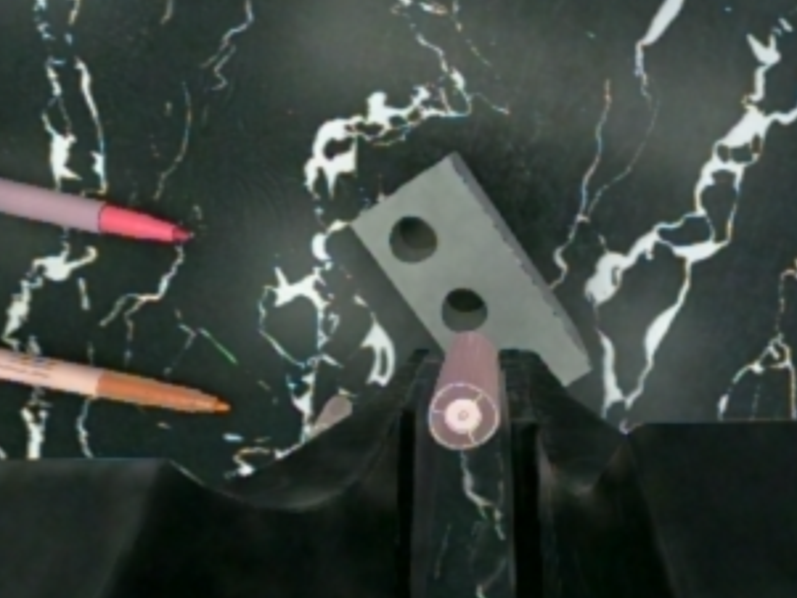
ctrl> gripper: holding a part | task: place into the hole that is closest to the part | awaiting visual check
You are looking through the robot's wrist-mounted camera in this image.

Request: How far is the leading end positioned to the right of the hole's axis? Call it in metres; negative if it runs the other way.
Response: 0.0036

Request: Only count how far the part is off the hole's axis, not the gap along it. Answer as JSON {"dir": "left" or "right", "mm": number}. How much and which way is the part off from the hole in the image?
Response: {"dir": "right", "mm": 3.6}

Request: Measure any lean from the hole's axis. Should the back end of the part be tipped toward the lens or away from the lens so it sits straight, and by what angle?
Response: Away from the lens, 3.5°

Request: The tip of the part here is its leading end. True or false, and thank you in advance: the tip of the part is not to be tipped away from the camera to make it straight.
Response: True

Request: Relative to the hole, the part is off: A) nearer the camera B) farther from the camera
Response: A

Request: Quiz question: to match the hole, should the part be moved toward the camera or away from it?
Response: Away from it
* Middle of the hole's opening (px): (463, 310)
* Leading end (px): (470, 355)
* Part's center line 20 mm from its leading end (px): (467, 383)
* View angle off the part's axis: 16.2 degrees
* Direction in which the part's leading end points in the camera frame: [-0.05, -0.17, 0.98]

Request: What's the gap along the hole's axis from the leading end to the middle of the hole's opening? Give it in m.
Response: Hard to tell at this size: roughly 0.0320 to 0.0530 m. A closer look would help.
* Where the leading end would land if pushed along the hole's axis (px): (476, 304)
